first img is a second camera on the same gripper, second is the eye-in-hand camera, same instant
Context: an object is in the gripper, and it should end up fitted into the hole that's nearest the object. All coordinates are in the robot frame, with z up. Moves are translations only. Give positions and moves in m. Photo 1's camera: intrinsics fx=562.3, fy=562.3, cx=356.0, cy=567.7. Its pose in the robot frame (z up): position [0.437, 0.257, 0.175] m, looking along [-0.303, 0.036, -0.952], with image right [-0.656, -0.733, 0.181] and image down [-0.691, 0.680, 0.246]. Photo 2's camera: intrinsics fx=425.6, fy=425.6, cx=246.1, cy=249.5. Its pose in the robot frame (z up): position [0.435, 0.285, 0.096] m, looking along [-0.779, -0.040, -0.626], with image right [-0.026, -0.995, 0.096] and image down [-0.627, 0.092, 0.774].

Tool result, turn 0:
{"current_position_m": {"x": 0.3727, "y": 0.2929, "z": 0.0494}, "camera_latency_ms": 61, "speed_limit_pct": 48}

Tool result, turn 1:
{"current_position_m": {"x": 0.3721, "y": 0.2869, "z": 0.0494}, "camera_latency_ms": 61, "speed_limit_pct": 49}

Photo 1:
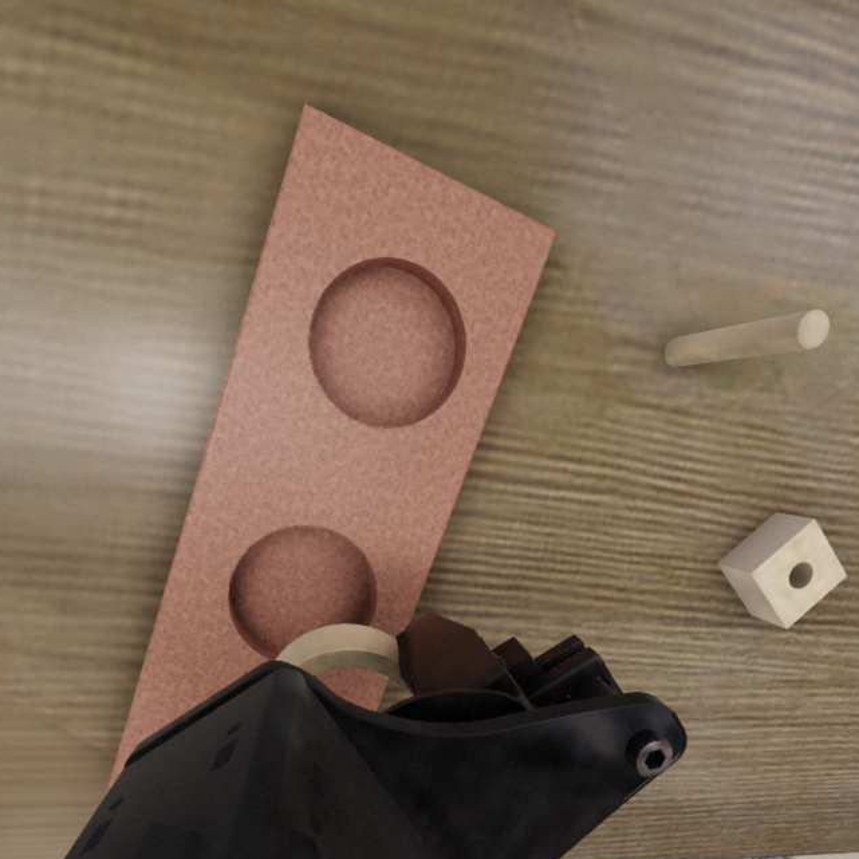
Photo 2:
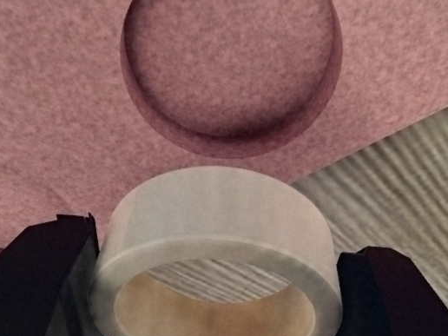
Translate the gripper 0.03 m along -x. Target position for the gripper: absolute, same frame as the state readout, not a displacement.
{"x": 0.3421, "y": 0.2869, "z": 0.0494}

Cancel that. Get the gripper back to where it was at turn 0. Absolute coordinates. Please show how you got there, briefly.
Now at {"x": 0.3721, "y": 0.2869, "z": 0.0494}
Move by {"x": 0.0006, "y": 0.0060, "z": 0.0000}
x: 0.3721 + 0.0006 = 0.3727
y: 0.2869 + 0.0060 = 0.2929
z: 0.0494 + 0.0000 = 0.0494
So: {"x": 0.3727, "y": 0.2929, "z": 0.0494}
